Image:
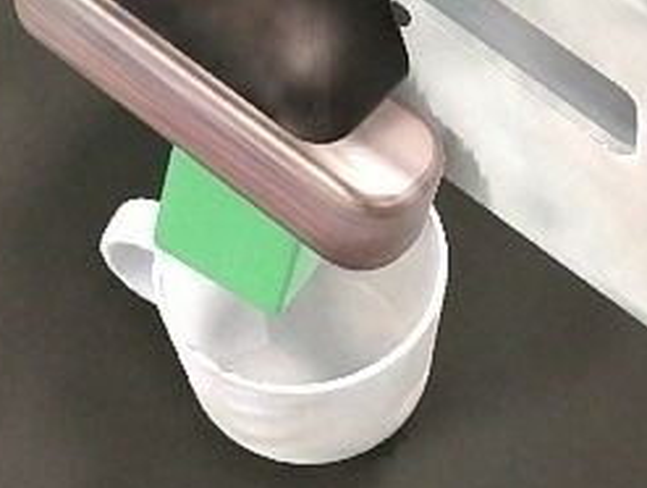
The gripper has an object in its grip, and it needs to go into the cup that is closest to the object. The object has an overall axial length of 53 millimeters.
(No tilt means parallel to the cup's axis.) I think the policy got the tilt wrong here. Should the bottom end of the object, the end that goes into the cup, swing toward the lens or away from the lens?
away

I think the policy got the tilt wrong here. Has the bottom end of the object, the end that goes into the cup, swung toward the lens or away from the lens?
toward

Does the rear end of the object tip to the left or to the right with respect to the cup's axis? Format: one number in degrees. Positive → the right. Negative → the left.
+14

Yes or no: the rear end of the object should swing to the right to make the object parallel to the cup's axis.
no
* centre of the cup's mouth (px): (298, 261)
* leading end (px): (250, 234)
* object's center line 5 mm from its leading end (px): (254, 220)
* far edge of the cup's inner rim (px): (282, 143)
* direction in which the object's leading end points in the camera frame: [-0.12, 0.56, 0.82]
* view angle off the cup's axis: 28°
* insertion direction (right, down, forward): [0.11, 0.46, 0.88]
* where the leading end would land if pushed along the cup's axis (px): (255, 264)
